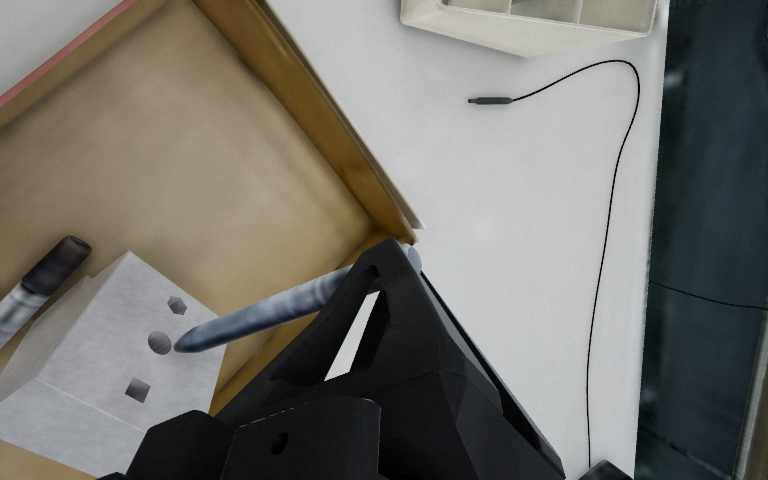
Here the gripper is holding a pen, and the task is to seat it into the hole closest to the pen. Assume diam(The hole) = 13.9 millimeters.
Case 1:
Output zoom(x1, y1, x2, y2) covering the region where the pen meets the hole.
zoom(140, 270, 270, 400)
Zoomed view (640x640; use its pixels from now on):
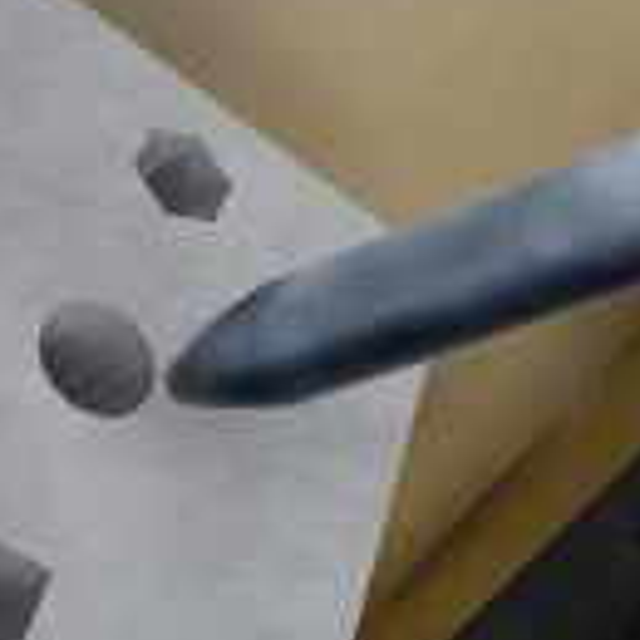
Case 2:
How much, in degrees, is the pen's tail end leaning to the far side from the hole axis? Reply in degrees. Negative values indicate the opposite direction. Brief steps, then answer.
If it were straight, the pen would be seen about 48° from end-on
It's seen about 31° from end-on
Its tail end leans 48 - 31 = 17° to the near side, so its leading end points to the far side
=> -17
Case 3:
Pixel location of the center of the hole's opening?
(98, 358)
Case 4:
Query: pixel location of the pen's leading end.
(193, 376)
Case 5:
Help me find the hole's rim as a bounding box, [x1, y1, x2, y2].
[39, 299, 155, 418]
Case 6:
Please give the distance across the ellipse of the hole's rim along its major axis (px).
131 px
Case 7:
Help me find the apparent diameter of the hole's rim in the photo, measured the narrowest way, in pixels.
103 px
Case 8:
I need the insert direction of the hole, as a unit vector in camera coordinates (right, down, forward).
[-0.82, 0.53, 0.21]
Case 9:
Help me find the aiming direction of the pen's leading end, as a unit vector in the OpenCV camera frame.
[-0.81, 0.34, 0.48]
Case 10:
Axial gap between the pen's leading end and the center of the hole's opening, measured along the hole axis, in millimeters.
9.0 mm
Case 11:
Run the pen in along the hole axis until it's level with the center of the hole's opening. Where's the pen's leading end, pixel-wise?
(134, 416)
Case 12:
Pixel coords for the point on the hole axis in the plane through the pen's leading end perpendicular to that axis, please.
(156, 318)
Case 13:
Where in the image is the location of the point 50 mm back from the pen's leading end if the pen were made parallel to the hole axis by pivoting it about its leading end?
(538, 145)
